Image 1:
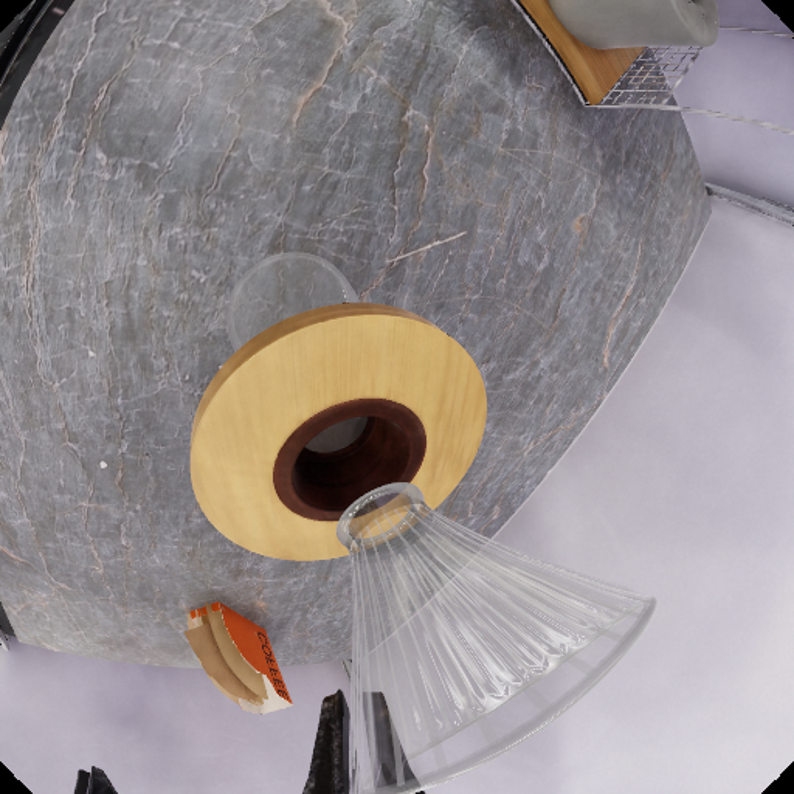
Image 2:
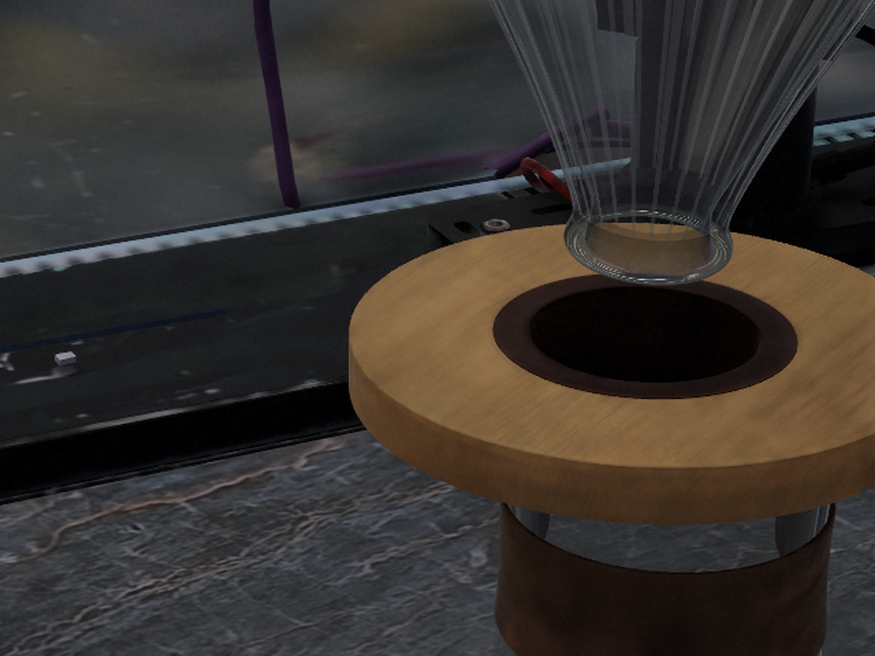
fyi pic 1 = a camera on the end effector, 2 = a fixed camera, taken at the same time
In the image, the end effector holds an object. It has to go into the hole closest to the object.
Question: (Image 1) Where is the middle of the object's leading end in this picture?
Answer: [379, 514]
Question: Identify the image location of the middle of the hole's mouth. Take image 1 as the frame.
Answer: [354, 468]
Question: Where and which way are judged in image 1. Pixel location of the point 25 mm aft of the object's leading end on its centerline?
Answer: [415, 571]
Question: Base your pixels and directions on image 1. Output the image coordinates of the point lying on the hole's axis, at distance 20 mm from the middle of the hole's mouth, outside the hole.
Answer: [373, 506]
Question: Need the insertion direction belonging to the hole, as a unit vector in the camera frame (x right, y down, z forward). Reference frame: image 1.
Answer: [-0.41, -0.52, 0.75]
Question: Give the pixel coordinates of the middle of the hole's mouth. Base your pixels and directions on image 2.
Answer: [644, 332]
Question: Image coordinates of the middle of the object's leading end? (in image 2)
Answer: [647, 247]
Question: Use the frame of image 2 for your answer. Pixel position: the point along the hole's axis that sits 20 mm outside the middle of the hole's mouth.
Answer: [649, 241]
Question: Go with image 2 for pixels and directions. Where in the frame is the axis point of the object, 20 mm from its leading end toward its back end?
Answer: [656, 156]
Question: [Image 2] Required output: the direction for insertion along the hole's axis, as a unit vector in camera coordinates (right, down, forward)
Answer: [-0.02, 0.91, 0.41]
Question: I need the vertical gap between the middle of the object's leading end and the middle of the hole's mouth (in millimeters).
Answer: 20.7
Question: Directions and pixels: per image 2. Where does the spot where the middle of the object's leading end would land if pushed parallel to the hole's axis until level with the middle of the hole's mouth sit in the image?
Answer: [642, 342]
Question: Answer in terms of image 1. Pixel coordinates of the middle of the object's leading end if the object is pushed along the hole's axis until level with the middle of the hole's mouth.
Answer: [359, 475]
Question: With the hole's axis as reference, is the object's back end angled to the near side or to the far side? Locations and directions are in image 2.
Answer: Near side
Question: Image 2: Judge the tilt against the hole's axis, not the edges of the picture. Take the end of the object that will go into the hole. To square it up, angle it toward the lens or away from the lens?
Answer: Toward the lens
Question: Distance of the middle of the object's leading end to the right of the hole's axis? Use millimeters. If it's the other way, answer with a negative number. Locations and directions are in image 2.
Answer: -0.3
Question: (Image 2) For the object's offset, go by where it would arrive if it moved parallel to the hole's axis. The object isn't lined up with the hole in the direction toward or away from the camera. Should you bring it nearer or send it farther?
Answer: Farther
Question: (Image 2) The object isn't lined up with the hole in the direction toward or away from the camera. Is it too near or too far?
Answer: Too near
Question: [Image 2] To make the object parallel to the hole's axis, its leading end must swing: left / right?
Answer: Right
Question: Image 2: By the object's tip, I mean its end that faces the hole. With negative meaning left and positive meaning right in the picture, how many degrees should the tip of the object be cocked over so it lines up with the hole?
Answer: 2.6°
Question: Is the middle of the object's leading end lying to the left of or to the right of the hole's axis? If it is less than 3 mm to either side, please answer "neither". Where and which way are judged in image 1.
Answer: neither
